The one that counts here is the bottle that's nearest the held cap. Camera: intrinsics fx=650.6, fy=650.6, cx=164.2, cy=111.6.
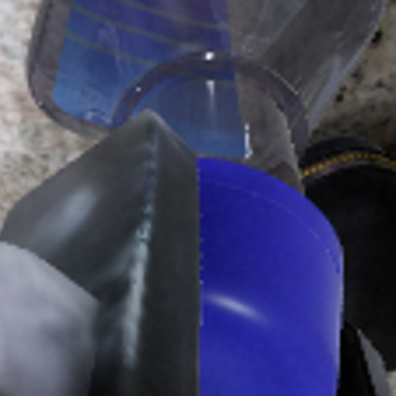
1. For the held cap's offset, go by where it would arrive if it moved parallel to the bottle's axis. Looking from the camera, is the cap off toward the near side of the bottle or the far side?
Near side
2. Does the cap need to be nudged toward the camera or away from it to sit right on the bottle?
Away from it
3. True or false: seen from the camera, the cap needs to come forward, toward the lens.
False
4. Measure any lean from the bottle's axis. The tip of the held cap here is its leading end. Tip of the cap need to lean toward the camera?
Yes
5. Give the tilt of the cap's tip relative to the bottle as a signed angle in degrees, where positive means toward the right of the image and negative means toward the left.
+14°
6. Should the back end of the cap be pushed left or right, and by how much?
Right, 14°
